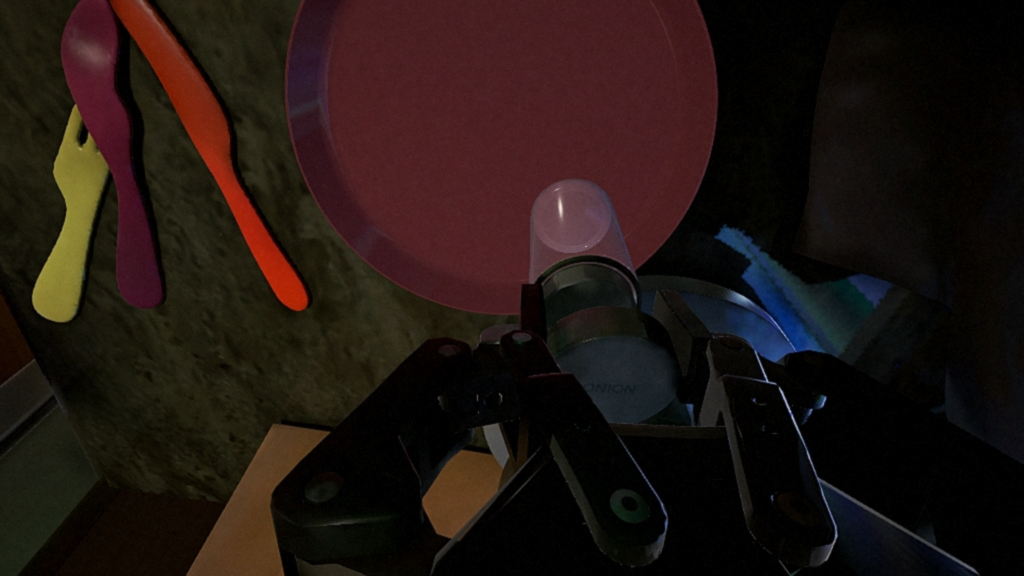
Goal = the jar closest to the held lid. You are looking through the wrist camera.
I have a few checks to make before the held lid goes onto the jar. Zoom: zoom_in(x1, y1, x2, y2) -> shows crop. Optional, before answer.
zoom_in(450, 180, 730, 460)
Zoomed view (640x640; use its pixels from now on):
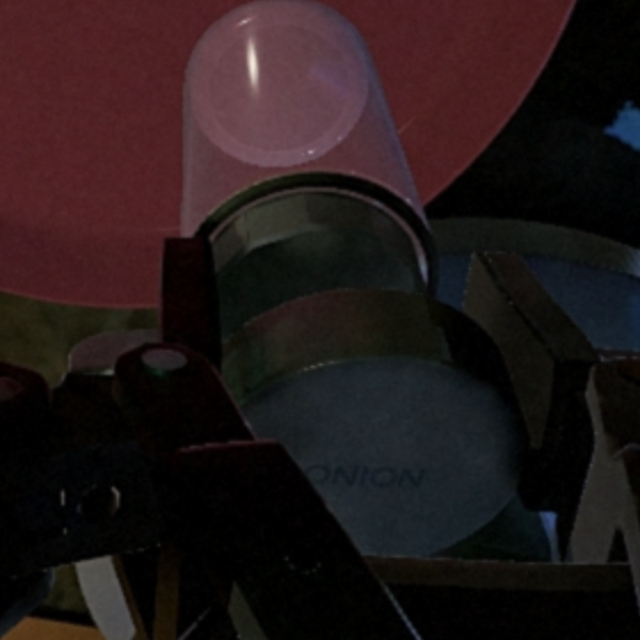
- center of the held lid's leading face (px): [349, 402]
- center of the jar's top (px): [313, 321]
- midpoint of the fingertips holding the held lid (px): [326, 301]
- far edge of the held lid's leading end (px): [363, 498]
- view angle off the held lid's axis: 48°
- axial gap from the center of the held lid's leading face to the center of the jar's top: 23.1 mm
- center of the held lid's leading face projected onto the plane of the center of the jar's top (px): [331, 304]

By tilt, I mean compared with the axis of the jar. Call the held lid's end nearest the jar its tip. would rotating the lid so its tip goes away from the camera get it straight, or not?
yes

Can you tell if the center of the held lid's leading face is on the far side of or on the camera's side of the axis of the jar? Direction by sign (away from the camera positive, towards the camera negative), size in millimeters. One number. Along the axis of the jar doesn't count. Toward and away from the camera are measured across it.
-2.9

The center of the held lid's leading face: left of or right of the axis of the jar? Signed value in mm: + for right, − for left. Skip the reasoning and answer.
+3.2

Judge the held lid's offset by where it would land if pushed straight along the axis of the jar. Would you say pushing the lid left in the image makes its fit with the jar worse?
No

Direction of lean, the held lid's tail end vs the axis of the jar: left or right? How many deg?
0°

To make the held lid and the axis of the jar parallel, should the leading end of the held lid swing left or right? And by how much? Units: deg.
0°
